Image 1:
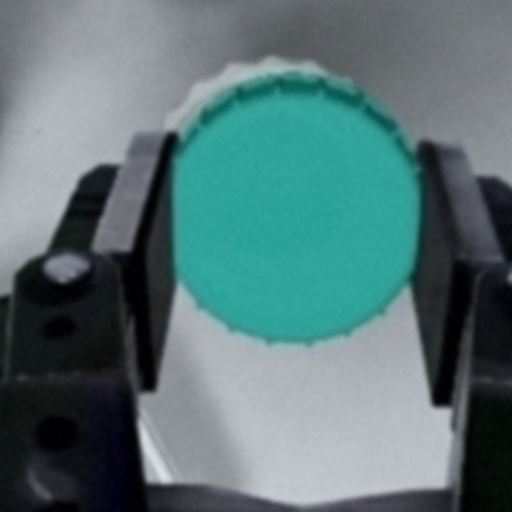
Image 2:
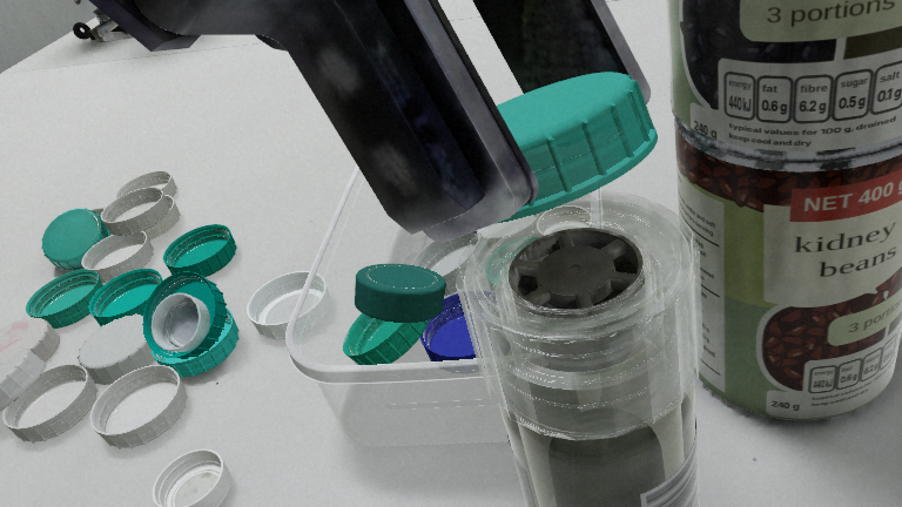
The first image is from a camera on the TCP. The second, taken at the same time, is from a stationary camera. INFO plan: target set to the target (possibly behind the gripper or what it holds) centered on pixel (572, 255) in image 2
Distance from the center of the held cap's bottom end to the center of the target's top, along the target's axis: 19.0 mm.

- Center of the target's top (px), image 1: (277, 188)
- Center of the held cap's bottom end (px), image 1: (293, 203)
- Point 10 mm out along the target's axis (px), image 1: (283, 188)
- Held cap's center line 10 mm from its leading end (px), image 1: (293, 223)
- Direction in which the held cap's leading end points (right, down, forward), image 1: [-0.05, -0.27, 0.96]
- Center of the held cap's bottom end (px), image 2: (545, 172)
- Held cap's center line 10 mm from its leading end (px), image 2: (526, 121)
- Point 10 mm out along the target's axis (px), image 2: (565, 213)
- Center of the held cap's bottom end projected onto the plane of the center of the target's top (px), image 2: (559, 254)
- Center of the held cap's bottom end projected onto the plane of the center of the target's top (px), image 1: (281, 202)
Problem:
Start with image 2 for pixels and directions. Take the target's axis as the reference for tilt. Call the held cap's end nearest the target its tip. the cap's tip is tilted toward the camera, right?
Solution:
yes
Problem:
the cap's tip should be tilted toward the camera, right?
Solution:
no
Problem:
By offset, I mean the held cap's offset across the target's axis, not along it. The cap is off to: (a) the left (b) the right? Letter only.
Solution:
a
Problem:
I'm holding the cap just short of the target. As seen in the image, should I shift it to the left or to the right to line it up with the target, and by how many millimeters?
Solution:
To the right, 2 mm
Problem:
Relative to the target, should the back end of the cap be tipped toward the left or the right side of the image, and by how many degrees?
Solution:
Toward the right side, 11 degrees
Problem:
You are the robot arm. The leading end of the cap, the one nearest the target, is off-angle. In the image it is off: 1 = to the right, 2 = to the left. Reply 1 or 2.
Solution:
1
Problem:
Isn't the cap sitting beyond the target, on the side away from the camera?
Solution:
Yes
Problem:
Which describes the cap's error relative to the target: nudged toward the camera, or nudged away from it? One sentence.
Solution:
It's nudged away from the camera.
